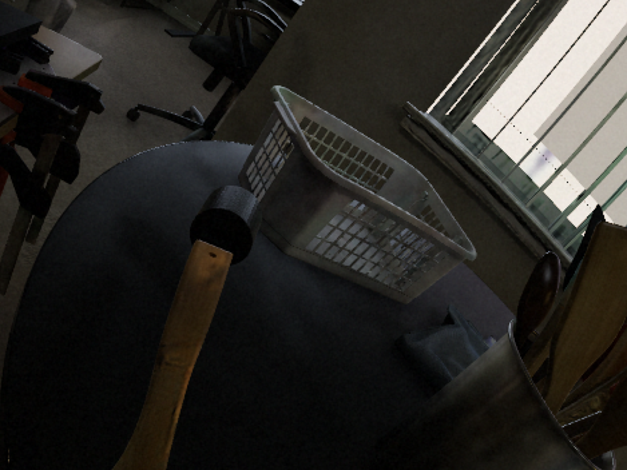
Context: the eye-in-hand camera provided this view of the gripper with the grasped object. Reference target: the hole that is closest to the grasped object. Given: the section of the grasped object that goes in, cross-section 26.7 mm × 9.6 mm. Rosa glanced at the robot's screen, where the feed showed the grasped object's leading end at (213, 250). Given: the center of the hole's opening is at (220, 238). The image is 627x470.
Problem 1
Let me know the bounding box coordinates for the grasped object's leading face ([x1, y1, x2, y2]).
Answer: [193, 239, 232, 260]
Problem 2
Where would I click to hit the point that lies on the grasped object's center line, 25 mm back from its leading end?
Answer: (206, 269)
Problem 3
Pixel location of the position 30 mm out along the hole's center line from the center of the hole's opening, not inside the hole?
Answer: (210, 257)
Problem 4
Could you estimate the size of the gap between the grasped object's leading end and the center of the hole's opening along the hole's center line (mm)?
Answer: 34.0
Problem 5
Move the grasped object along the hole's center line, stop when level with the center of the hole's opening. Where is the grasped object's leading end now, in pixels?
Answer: (224, 228)
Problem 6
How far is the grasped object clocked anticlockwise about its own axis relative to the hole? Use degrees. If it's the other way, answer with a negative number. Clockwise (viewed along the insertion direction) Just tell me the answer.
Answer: -1.8
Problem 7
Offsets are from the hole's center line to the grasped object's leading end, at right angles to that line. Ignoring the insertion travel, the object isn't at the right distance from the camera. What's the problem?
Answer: It's too close to the camera.
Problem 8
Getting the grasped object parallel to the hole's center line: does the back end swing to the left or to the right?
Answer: left
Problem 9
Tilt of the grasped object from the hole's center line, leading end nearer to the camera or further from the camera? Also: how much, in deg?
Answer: 0.0°
